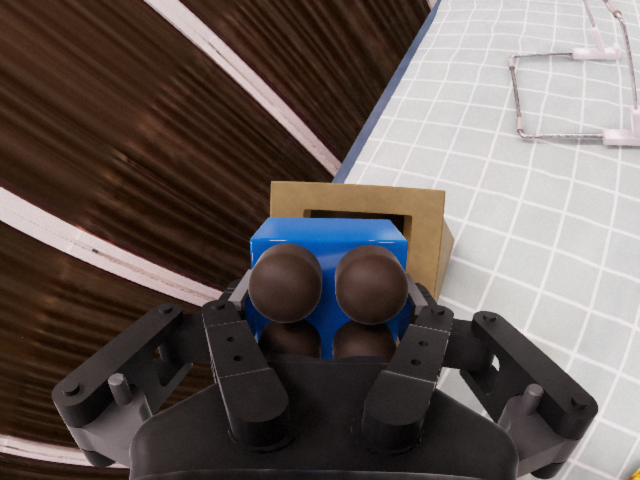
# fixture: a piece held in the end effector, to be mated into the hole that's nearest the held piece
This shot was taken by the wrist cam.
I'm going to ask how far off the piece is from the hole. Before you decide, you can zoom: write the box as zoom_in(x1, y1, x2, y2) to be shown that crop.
zoom_in(180, 140, 430, 390)
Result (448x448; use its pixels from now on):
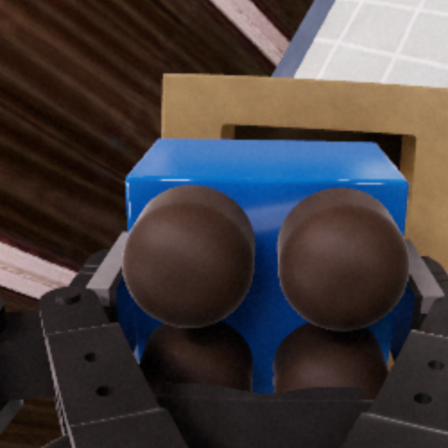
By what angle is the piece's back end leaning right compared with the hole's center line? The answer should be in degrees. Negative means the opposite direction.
5
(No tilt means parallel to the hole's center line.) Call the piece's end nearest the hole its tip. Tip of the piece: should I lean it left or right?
Right.
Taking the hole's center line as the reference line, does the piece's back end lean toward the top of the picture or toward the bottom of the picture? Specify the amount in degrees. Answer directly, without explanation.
down, 6 degrees
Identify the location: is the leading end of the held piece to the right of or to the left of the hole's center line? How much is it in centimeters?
left, 1.37 cm
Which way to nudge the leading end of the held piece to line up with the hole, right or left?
right
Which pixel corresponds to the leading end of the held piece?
(265, 244)
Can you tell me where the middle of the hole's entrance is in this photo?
(313, 225)
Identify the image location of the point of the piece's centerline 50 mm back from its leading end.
(264, 334)
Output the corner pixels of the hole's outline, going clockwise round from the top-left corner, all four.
(221, 123), (416, 135), (397, 318), (215, 306)
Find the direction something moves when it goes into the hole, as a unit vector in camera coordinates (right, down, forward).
[0.11, -0.17, 0.98]
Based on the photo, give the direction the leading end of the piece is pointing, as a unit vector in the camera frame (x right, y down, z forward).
[0.03, -0.28, 0.96]
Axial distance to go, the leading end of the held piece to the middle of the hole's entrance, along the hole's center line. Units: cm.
Hard to tell from nearly end-on: probably 1.90 to 3.90 cm. A look from the side would help.
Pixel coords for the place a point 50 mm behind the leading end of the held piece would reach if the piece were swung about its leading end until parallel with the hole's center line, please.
(243, 310)
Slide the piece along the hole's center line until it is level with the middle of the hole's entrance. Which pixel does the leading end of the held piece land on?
(271, 224)
